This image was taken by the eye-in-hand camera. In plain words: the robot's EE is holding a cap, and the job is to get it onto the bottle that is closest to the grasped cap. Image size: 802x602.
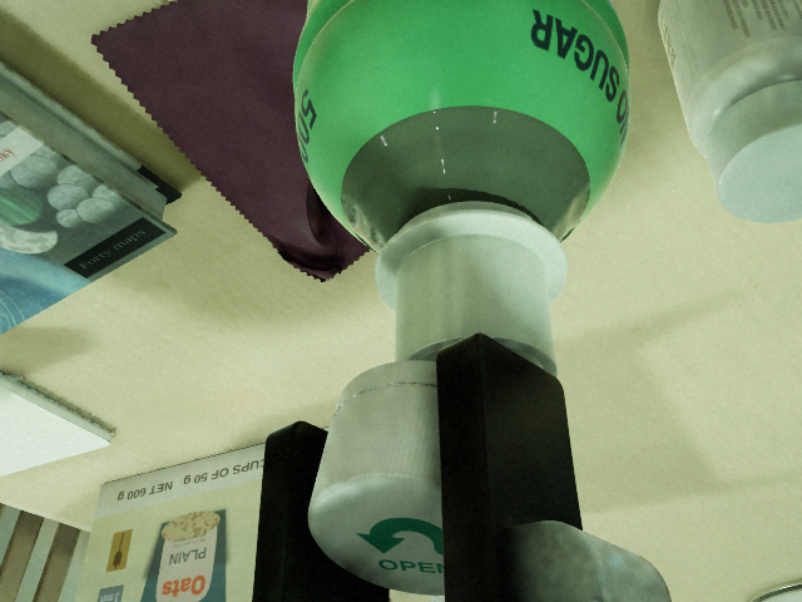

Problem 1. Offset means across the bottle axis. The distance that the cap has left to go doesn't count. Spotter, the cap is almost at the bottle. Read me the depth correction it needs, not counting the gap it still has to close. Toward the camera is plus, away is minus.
+5.1 mm
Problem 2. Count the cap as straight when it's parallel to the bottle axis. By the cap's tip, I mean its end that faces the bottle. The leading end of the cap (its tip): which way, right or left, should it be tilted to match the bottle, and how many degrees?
Left, 9°
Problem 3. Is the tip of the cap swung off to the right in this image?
Yes.
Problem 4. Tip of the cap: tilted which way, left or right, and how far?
9° to the right
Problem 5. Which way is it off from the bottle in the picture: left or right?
Left
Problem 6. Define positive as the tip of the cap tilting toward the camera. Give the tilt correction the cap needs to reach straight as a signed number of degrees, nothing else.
12
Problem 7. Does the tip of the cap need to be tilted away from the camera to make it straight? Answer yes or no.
no
